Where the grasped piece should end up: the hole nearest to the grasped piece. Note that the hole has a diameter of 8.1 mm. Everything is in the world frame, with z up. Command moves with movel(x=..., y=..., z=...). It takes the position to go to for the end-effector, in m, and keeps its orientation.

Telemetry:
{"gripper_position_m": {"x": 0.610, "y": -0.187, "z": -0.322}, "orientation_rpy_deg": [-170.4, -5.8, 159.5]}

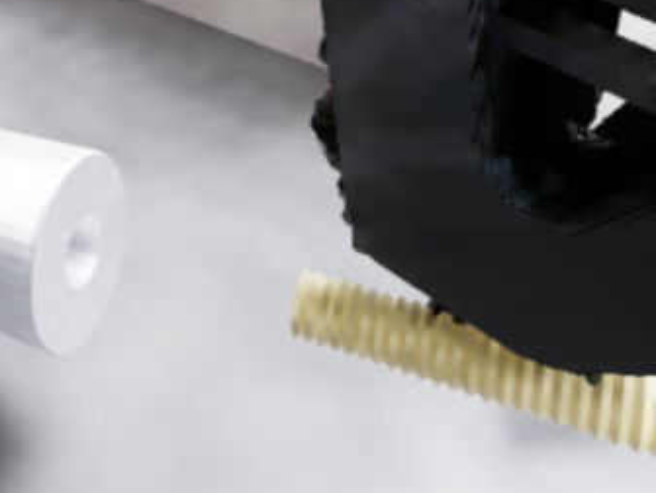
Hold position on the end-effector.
movel(x=0.610, y=-0.187, z=-0.322)
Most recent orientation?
[-170.4, -5.8, 159.5]
